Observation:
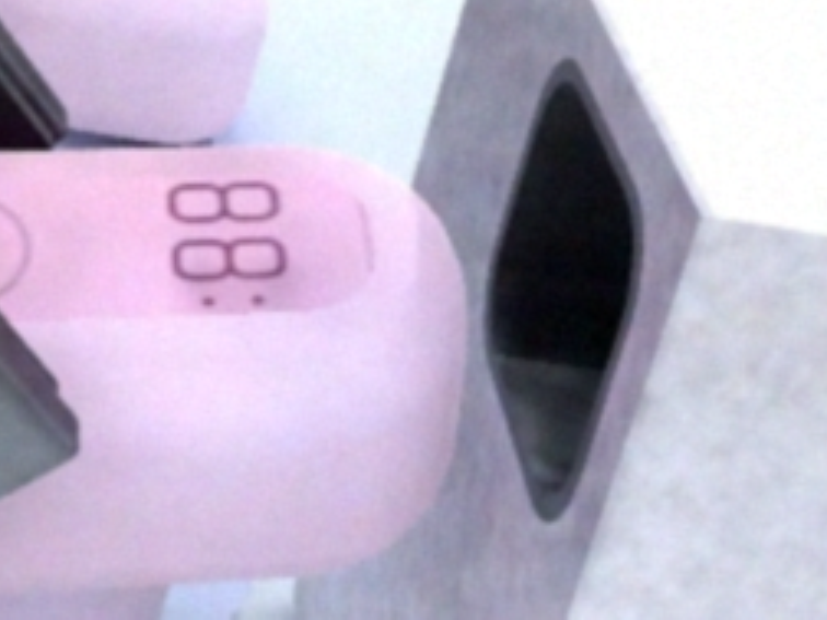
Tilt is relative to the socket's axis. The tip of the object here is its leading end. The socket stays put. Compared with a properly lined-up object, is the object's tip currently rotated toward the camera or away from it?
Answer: The tip is rotated 6.1° toward the camera.
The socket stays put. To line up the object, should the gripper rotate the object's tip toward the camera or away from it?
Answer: Rotate the tip 6.1° away from the camera.
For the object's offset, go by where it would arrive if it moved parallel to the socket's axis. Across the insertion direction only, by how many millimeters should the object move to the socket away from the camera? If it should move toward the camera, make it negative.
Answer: -4 mm
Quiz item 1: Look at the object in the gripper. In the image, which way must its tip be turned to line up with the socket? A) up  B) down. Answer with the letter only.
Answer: B
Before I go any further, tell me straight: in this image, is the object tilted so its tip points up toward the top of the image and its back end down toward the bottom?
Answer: Yes
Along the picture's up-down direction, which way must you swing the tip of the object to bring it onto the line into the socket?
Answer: Downward
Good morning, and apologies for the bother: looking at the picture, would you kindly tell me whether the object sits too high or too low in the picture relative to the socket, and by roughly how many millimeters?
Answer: Too low, by 6 mm
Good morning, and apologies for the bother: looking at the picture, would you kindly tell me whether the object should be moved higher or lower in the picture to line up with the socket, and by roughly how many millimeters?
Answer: Higher, by 6 mm
